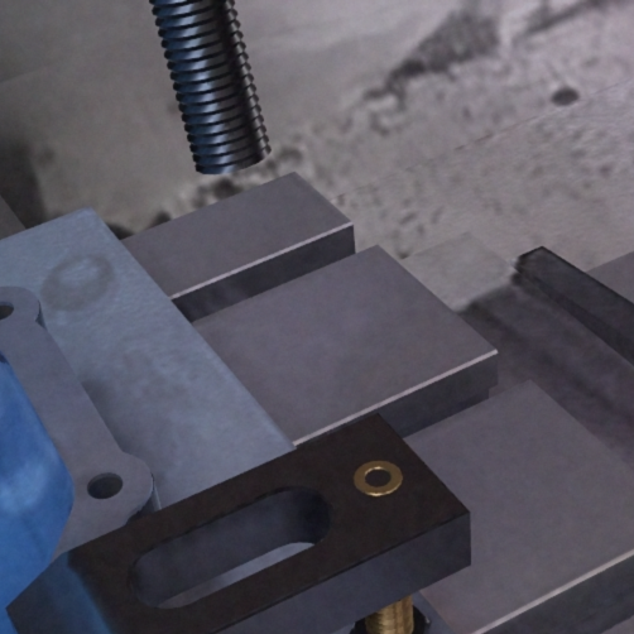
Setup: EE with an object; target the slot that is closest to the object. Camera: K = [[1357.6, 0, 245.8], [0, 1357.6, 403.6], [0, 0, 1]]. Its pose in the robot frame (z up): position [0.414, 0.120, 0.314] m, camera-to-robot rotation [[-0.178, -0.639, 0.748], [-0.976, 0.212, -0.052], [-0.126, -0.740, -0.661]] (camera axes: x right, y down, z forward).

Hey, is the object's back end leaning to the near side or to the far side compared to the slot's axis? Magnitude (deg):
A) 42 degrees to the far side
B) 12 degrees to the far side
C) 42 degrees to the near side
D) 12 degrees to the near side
B

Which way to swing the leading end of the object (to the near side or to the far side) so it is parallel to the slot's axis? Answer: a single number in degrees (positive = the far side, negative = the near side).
+12

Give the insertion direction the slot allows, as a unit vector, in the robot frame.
[0.00, 0.00, -1.00]

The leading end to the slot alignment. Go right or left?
Left

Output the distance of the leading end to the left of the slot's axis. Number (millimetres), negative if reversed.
-13.4

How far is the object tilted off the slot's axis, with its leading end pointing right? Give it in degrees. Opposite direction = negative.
+5

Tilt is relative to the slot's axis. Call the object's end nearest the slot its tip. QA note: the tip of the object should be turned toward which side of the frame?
Left

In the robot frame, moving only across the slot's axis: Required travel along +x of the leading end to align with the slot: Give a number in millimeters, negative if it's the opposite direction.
-13.2

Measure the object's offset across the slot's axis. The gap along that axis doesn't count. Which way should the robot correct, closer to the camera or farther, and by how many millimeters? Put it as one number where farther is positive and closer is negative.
-14.0 mm

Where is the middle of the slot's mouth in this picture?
(233, 544)

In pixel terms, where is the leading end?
(233, 158)

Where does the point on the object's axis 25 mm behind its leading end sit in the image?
(199, 28)

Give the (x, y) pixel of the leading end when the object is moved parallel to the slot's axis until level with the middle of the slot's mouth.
(284, 490)
